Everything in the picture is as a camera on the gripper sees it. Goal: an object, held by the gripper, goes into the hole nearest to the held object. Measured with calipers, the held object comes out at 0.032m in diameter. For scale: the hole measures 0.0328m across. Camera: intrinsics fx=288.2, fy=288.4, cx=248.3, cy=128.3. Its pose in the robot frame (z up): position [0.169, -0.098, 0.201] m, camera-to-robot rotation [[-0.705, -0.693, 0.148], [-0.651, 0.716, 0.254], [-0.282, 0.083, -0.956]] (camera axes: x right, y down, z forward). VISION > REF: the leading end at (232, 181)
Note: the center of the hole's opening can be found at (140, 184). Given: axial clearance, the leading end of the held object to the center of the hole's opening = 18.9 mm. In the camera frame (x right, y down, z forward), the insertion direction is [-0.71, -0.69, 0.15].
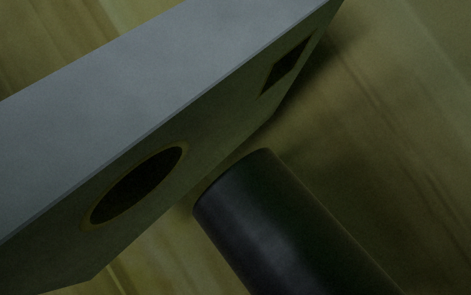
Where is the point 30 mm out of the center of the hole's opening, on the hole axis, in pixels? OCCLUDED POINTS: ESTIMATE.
(207, 259)
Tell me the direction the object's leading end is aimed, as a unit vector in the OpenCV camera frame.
[-0.64, -0.70, 0.32]
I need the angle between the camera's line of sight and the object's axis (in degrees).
77
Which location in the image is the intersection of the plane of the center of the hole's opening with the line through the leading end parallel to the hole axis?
(192, 139)
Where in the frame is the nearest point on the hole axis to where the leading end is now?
(182, 230)
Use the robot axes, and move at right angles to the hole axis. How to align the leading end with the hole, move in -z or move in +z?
+z
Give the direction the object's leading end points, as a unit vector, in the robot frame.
[0.98, 0.00, -0.18]
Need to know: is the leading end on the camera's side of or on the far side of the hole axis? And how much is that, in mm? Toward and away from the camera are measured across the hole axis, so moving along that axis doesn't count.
1.0 mm to the far side
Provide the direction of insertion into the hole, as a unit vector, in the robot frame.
[1.00, 0.00, 0.00]
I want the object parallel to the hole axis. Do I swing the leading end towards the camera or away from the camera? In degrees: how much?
9 degrees towards
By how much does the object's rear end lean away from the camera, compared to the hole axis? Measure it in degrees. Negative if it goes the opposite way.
-9
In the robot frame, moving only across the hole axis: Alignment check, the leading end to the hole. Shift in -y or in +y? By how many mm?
17.5 mm +y
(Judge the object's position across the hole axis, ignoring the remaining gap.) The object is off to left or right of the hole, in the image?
Right
